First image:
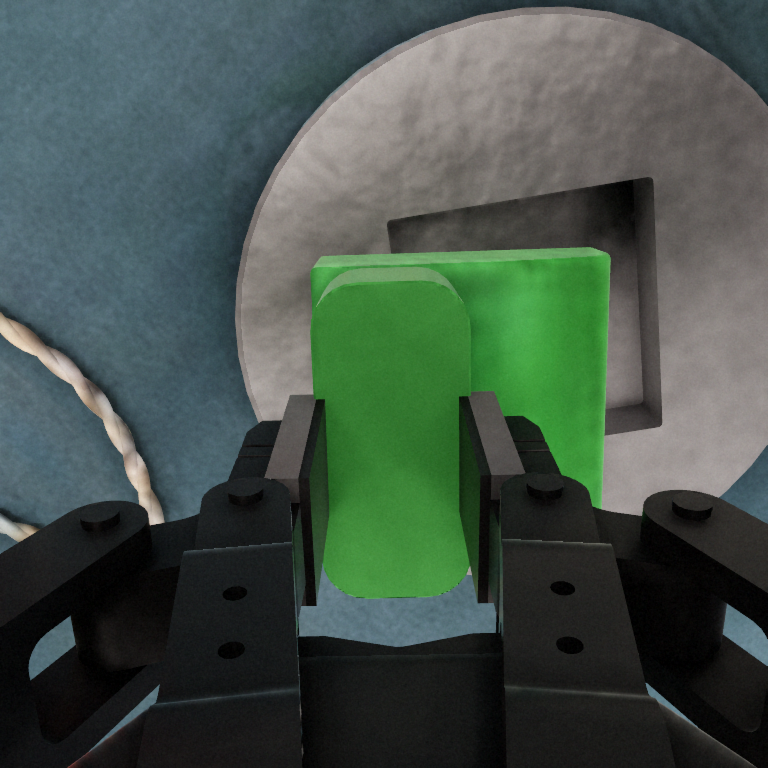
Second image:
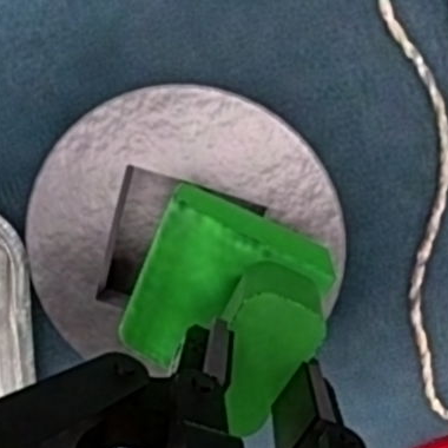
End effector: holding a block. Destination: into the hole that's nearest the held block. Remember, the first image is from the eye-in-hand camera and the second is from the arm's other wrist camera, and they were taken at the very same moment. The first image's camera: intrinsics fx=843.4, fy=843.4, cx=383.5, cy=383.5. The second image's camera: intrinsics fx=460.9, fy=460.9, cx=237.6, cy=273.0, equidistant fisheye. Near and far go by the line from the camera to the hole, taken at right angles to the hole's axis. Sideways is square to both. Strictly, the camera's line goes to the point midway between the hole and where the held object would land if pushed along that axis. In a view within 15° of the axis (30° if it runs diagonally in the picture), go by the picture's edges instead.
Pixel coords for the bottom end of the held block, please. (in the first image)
(457, 388)

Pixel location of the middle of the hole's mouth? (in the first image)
(531, 329)

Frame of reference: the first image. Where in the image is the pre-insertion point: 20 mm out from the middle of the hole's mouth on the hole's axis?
(547, 354)

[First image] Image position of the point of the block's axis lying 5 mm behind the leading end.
(459, 393)

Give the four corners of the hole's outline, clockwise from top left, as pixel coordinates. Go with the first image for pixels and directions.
(386, 219), (653, 176), (662, 427), (424, 464)

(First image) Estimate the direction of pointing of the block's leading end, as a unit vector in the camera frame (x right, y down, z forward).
[0.00, -0.24, 0.97]

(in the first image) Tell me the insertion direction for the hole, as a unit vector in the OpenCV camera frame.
[-0.03, -0.37, 0.93]

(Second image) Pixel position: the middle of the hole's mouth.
(177, 256)

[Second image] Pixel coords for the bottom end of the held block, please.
(223, 282)

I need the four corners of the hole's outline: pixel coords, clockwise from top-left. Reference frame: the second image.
(127, 163), (270, 208), (224, 340), (95, 299)

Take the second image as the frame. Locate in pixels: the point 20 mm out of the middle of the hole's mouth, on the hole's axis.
(169, 269)

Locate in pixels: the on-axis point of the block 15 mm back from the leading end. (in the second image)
(219, 300)

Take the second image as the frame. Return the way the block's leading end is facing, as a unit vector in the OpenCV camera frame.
[0.07, -0.44, 0.89]

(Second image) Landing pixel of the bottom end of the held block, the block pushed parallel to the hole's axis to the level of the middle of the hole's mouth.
(226, 264)

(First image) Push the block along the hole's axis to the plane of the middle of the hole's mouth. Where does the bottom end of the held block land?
(447, 354)

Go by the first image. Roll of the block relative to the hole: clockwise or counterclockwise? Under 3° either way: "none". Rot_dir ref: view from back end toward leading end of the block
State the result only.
clockwise

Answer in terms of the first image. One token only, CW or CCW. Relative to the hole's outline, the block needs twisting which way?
CCW

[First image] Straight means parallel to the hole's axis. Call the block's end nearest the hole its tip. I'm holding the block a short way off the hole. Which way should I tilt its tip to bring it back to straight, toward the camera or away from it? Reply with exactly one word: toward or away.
toward

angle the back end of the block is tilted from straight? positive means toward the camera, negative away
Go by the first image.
+8°

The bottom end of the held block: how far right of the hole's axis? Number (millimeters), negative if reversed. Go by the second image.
22.7

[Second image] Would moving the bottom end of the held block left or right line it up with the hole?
left
